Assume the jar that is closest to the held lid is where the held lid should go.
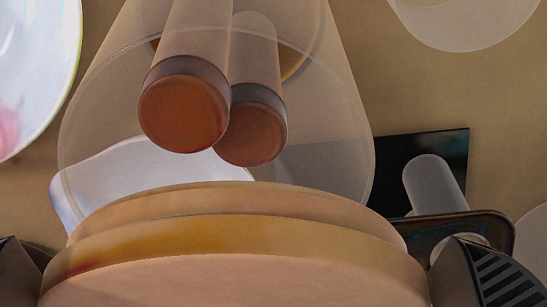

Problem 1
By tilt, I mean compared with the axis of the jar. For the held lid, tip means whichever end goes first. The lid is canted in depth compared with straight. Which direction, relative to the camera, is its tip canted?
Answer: Toward the camera

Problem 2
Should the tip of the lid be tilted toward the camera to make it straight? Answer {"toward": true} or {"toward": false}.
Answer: {"toward": false}

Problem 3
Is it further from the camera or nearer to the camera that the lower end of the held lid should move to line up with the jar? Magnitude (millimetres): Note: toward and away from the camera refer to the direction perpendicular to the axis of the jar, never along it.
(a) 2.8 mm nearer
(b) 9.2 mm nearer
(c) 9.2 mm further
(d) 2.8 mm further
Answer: b

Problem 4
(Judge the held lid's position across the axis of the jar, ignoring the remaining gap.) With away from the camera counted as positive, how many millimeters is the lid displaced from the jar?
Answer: 9.2 mm
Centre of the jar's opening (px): [218, 175]
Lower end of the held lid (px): [239, 256]
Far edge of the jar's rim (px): [213, 287]
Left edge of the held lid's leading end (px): [75, 252]
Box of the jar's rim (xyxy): [62, 28, 370, 287]
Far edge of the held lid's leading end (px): [233, 306]
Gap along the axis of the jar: 27.0 mm
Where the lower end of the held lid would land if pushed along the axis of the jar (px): [240, 200]
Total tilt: 27°
